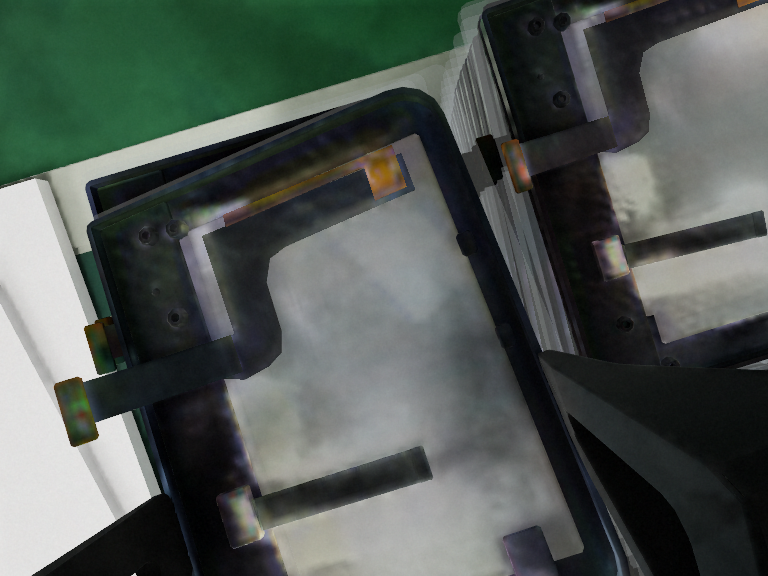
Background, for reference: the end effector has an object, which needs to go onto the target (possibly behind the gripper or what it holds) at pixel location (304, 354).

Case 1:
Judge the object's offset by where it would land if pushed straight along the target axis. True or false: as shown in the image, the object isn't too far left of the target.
True
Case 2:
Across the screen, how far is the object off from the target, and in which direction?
12.6 mm to the right
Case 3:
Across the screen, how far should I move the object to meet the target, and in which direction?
12.6 mm to the left
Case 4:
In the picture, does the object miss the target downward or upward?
It misses downward in the picture.
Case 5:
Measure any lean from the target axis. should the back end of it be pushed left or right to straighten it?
right
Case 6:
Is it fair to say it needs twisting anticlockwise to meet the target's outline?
No
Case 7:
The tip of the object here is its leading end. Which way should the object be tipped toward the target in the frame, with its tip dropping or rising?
rising
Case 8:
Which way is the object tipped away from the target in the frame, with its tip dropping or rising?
dropping
